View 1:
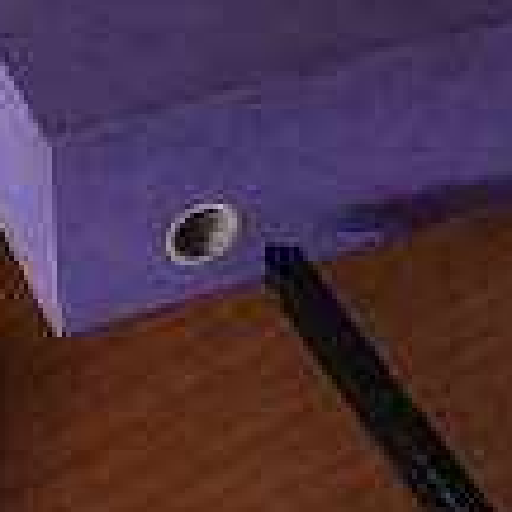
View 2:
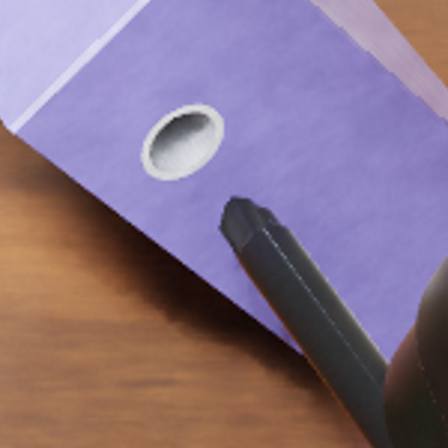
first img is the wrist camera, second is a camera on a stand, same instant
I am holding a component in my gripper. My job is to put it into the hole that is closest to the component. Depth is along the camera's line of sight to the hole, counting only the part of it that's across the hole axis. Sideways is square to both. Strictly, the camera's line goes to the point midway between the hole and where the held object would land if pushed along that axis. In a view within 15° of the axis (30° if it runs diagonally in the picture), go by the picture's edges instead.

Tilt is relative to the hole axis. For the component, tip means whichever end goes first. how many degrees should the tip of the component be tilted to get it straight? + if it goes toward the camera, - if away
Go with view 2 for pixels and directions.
-2°
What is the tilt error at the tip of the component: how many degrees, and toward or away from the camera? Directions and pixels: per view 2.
2° toward the camera
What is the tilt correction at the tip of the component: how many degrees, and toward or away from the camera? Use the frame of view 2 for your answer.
2° away from the camera
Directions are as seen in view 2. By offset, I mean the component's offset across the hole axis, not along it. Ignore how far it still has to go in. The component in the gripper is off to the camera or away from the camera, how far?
Away from the camera, 5.1 mm.
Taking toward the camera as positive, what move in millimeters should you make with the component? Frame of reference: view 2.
5.1 mm
